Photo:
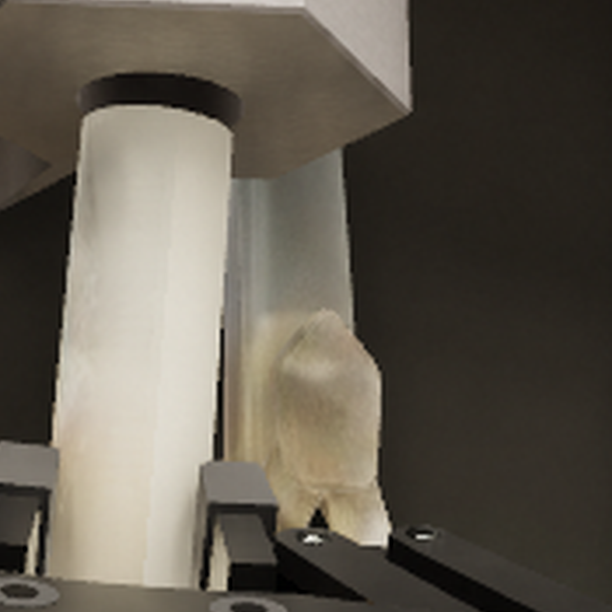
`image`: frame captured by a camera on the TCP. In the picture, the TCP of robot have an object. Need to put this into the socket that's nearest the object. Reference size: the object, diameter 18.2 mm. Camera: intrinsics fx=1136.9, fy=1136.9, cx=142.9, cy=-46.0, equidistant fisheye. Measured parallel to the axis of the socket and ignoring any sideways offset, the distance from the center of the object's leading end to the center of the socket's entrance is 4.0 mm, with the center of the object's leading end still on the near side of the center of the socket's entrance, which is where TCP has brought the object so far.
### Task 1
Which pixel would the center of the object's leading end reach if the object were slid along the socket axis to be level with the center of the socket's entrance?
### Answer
x=159, y=98

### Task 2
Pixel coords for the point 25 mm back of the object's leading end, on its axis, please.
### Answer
x=140, y=332

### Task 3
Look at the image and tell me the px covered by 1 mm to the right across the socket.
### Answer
8.0

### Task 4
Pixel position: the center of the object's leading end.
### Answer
x=157, y=128

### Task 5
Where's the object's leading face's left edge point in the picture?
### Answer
x=82, y=122

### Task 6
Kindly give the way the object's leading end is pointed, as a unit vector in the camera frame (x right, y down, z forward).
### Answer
[0.08, -0.90, 0.44]

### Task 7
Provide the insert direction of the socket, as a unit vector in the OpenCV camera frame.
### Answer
[0.07, -0.86, 0.50]

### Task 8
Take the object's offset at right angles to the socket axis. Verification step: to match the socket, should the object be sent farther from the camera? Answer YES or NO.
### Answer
YES

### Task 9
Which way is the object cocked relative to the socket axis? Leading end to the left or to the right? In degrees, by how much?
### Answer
0 deg

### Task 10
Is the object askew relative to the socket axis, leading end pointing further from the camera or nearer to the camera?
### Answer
nearer

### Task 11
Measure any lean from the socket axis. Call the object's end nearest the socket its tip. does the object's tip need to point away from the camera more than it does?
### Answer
yes

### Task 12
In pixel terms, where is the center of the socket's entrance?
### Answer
x=160, y=106

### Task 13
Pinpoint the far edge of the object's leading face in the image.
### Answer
x=156, y=149
